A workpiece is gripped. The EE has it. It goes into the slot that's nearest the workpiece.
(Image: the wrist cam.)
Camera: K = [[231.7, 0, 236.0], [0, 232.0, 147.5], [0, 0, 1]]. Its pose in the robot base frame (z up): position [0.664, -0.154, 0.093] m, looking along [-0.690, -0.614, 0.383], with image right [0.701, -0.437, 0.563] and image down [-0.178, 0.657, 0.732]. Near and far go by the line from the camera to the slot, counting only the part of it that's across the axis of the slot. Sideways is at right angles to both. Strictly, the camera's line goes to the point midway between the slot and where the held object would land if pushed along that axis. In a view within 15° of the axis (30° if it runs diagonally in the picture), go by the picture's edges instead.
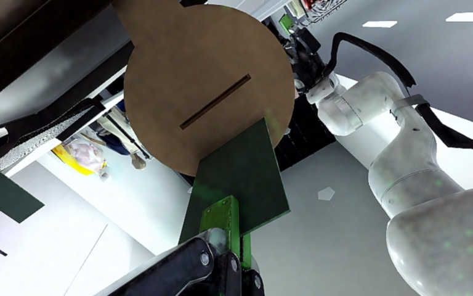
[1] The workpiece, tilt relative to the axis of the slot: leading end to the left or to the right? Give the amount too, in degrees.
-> right, 13 degrees
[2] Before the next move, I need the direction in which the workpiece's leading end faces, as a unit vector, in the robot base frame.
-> [-0.51, -0.86, -0.02]
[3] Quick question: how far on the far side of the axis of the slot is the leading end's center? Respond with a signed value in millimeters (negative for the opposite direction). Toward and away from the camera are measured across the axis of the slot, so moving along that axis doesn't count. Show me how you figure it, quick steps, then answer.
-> Leading end at [230, 140], slot at [215, 102]
Gap along the axis ≈ 12.2 mm
Pushed straight in, it lands at [228, 136]
Its miss has a component of 36.8 px further from the camera
Scale that way ≈ 0.97 px/mm
Offset = 36.8 / 0.97 = 37.9 mm
Answer: 37.9
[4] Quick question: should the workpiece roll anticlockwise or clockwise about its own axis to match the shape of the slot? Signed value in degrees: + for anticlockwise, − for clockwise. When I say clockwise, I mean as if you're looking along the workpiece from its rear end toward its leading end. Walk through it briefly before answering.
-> Across its leading end, its midline runs from [200, 160] to [264, 117]
Matched to the slot, that would run from [199, 159] to [265, 119]
So it's rolled about 3° anticlockwise
Answer: -3
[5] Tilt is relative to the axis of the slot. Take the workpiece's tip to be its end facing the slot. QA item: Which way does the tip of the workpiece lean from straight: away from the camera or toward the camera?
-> The tip leans 3° toward the camera.
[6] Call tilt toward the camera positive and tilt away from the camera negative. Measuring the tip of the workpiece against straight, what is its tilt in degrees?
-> +3°
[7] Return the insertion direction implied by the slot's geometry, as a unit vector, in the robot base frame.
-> [-0.70, -0.71, 0.00]
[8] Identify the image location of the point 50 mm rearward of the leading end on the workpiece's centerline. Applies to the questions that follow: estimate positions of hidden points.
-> [229, 169]
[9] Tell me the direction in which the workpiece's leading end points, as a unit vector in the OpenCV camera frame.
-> [0.00, -0.49, 0.87]
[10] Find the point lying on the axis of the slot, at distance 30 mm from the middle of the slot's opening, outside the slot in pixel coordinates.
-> [218, 107]
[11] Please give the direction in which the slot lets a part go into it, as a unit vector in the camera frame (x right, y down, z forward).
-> [-0.18, -0.34, 0.92]
